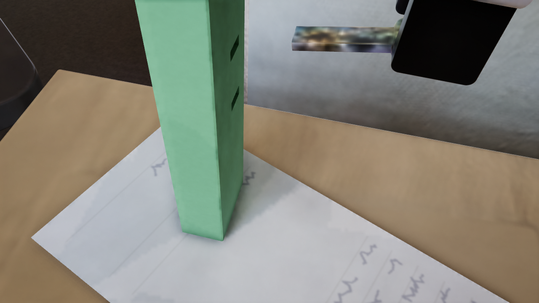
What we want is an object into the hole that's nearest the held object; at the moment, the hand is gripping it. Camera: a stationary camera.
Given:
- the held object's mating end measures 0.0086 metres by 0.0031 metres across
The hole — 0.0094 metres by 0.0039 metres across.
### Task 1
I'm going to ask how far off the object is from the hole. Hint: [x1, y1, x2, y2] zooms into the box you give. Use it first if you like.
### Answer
[190, 0, 440, 250]
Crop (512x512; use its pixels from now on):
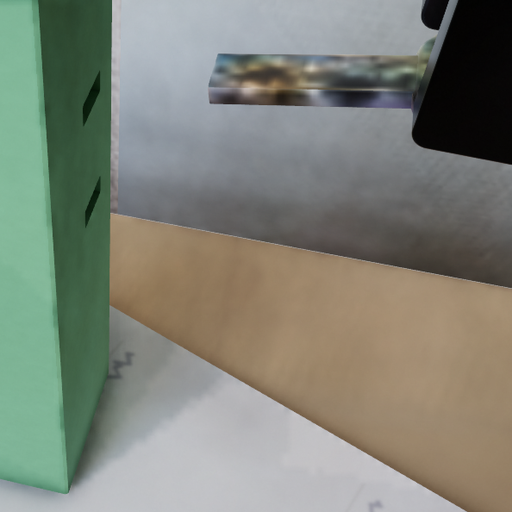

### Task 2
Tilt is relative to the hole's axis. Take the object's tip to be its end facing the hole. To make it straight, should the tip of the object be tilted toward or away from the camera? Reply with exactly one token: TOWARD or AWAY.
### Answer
TOWARD

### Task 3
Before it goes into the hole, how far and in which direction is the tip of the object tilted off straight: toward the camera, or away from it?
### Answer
7° away from the camera

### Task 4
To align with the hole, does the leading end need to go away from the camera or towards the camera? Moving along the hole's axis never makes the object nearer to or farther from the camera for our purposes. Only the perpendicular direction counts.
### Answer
Towards

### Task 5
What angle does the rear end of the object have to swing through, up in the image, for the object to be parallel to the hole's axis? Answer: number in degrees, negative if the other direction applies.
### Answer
-9

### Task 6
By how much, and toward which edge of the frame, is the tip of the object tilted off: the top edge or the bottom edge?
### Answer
9° toward the bottom edge
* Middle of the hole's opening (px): [91, 98]
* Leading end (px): [213, 78]
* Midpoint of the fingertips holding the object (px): [491, 80]
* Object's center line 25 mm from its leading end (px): [386, 81]
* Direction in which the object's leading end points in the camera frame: [-0.97, -0.08, 0.25]
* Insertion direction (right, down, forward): [-0.97, -0.21, 0.10]
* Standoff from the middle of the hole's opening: 17.3 mm
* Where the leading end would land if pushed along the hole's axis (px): [100, 57]
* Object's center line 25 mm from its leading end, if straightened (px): [381, 109]
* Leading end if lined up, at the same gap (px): [204, 119]
